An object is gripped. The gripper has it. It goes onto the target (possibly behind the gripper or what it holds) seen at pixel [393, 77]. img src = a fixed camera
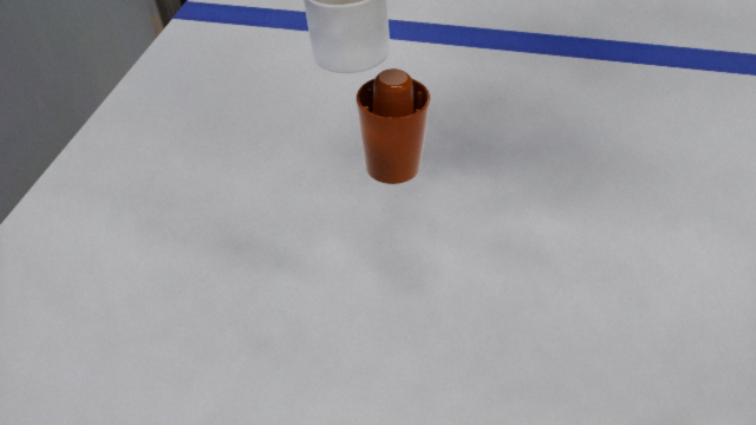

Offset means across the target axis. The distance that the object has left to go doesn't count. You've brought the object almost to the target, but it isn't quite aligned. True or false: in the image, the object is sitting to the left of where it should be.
True
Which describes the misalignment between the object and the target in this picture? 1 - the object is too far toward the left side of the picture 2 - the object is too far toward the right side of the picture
1
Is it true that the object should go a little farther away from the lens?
No
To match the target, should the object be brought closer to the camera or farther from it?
Closer
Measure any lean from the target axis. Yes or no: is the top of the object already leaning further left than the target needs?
yes
